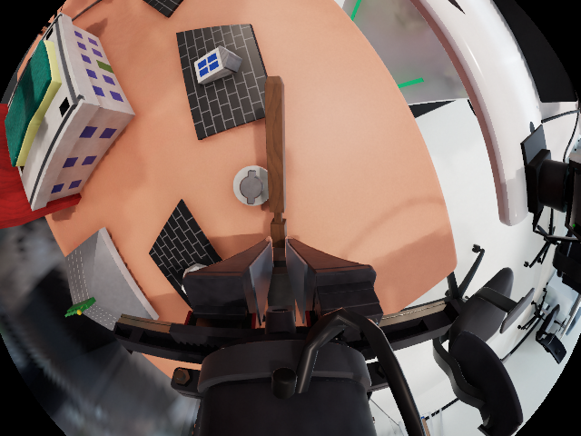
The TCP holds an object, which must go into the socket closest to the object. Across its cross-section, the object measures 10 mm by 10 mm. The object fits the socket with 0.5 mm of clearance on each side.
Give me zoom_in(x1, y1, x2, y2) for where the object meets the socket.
zoom_in(220, 180, 320, 280)
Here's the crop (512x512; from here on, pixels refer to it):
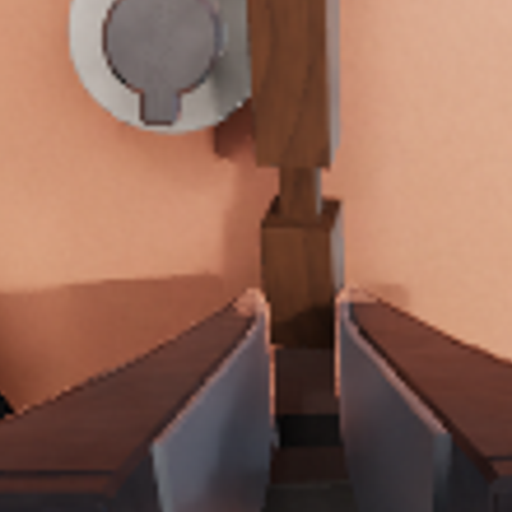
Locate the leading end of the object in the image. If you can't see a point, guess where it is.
(306, 329)
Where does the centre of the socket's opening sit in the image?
(312, 430)
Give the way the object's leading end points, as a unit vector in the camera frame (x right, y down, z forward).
[0.01, 0.88, 0.47]
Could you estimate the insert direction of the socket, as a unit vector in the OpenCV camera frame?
[0.03, 0.96, 0.27]
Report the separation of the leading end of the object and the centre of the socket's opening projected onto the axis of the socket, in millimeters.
15 mm
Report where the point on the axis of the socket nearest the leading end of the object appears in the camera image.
(306, 338)
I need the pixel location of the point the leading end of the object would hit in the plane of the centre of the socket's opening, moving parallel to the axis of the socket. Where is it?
(311, 419)
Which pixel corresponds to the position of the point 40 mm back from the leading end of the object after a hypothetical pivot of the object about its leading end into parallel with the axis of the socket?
(293, 56)
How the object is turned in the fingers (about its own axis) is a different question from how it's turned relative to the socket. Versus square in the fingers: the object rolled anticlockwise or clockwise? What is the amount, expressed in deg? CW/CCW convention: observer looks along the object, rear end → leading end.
Can't tell exactly from this view: somewhere between 34° clockwise and 2° clockwise. I'd look again from closer, or from another side.
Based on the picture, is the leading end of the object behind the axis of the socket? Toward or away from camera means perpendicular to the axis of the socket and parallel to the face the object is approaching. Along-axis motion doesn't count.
Yes
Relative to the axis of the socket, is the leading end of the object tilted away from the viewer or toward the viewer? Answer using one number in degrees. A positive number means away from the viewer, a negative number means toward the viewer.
13
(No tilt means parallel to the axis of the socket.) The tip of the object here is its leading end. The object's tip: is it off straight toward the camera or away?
Away, by 13°.
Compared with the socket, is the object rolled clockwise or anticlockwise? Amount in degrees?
Unclear from this view: probably between 18° clockwise and 14° anticlockwise. I'd look again from closer, or from another side.
